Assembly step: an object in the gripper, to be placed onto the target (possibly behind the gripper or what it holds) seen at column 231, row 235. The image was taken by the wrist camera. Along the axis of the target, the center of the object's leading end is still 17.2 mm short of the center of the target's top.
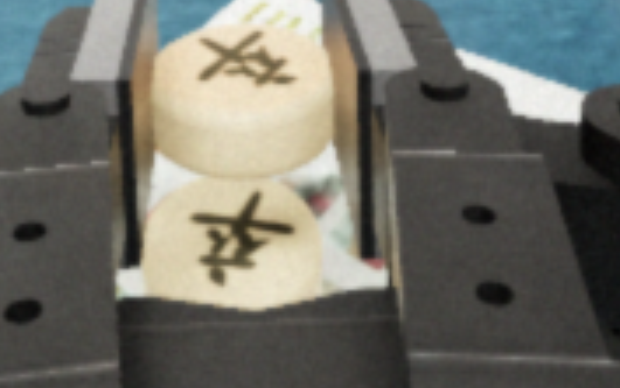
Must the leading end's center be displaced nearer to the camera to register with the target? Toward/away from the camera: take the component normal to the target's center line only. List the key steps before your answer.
Leading end at (243, 129), target at (231, 235)
Gap along the axis ≈ 17.2 mm
Pushed straight on, it lands at (246, 222)
Its miss has a component of 12.4 px further from the camera
Scale that way ≈ 5.77 px/mm
Offset = 12.4 / 5.77 = 2.1 mm
=> Yes
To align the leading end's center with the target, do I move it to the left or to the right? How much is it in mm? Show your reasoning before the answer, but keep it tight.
Leading end at (243, 129), target at (231, 235)
Gap along the axis ≈ 17.2 mm
Pushed straight on, it lands at (246, 222)
Its miss has a component of 15.5 px to the right
Scale that way ≈ 7.11 px/mm
Offset = 15.5 / 7.11 = 2.2 mm
=> Left, 2.2 mm
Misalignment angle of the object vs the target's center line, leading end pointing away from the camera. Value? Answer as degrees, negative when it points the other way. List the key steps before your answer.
If it were straight, the object would be seen about 46° from end-on
It's seen about 58° from end-on
Its rear end leans 58 - 46 = 12° further from the camera, so its leading end points nearer to the camera
=> -12
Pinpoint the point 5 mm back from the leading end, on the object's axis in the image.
(242, 96)
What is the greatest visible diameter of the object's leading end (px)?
188 px
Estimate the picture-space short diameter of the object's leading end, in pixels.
106 px
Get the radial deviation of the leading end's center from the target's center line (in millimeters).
3.1 mm
